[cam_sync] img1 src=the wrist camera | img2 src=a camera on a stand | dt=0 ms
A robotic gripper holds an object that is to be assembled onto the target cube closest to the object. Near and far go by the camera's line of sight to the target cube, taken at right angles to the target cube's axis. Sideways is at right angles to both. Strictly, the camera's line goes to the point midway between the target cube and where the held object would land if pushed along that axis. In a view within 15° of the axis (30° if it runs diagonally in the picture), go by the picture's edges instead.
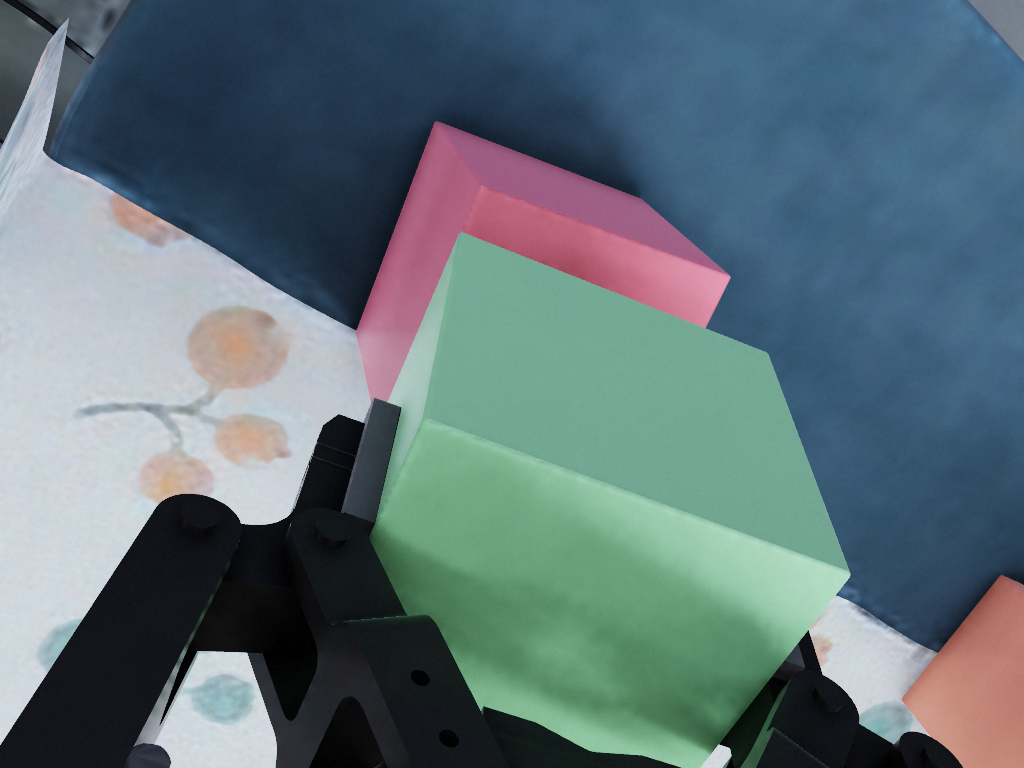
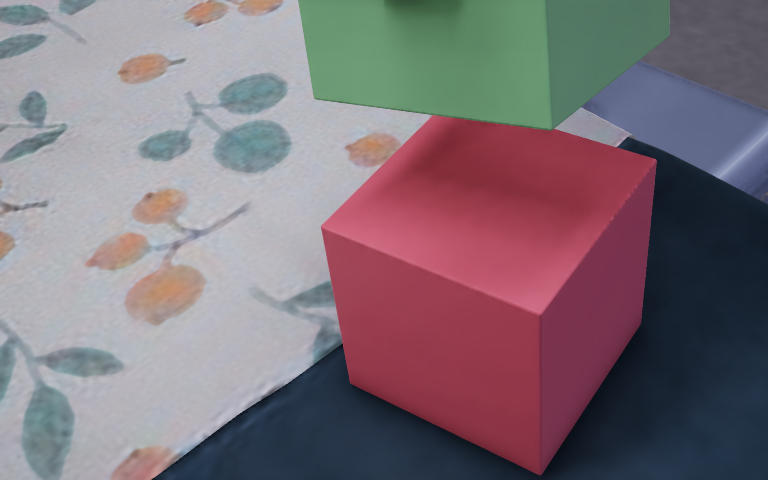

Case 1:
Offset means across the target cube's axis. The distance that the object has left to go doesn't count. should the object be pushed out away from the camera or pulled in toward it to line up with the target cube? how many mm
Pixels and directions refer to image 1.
pushed out away from the camera, 5.5 mm
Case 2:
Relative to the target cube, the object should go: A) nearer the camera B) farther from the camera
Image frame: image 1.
B
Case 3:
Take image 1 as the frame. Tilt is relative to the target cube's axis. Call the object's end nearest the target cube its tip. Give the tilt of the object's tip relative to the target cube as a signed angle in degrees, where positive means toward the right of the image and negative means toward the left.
+15°
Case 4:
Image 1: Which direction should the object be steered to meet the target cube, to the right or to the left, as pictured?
It should be steered to the right.
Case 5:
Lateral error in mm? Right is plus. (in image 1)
-8.9 mm
